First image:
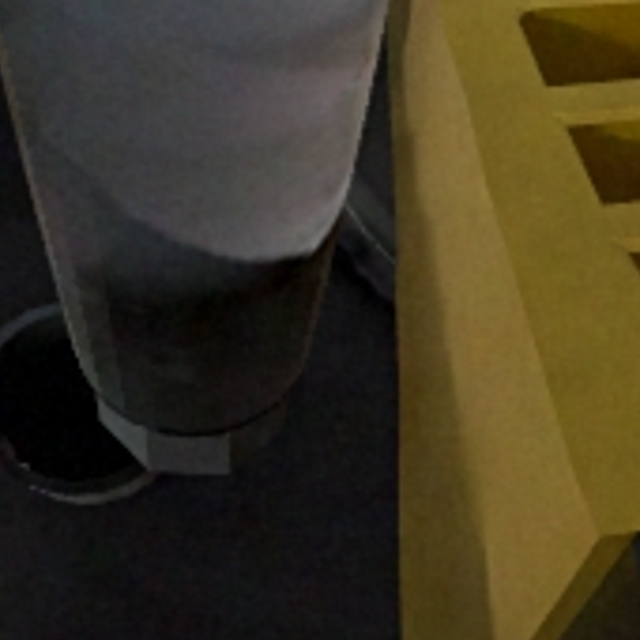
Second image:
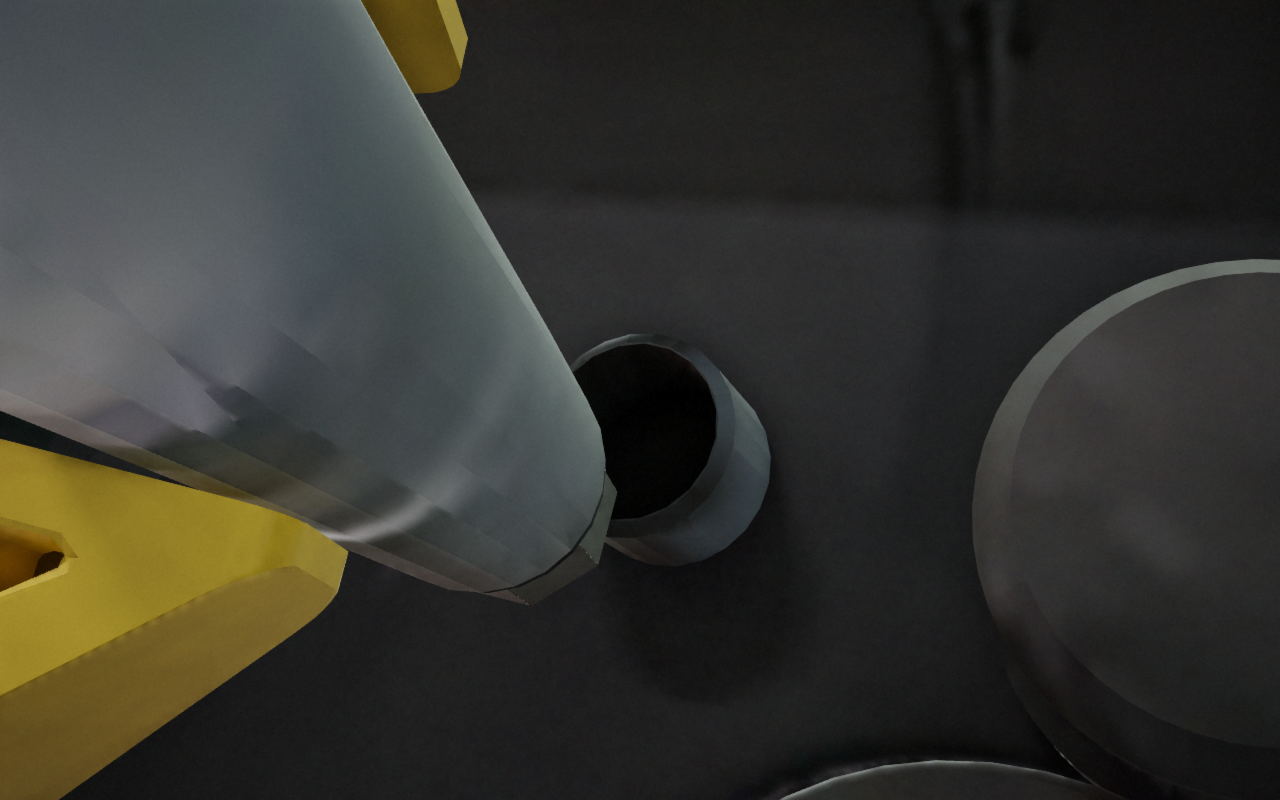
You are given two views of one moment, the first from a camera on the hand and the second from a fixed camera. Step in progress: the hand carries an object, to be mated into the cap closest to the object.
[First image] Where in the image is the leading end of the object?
(193, 394)
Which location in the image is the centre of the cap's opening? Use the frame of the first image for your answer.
(74, 396)
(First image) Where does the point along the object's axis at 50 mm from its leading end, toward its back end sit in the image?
(188, 174)
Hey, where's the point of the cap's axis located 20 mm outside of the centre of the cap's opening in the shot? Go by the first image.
(57, 373)
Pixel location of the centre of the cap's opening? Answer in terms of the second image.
(628, 430)
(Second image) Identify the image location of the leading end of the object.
(519, 507)
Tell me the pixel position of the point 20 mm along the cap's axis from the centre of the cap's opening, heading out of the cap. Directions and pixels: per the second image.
(564, 376)
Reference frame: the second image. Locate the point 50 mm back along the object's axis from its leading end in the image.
(384, 368)
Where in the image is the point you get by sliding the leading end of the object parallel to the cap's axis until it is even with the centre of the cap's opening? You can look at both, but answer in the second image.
(588, 546)
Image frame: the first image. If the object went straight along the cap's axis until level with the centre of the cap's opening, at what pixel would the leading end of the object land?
(196, 414)
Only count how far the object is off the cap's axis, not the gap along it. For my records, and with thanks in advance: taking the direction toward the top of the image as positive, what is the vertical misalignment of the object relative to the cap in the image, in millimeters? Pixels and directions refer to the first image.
-2 mm
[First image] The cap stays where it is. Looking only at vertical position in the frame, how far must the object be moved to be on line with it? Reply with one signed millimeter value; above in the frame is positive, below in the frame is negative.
+2 mm
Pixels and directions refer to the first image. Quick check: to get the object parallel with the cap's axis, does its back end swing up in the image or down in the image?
Down
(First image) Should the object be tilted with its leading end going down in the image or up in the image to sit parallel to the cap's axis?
Up
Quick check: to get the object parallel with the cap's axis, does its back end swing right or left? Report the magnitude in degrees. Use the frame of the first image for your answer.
0 deg
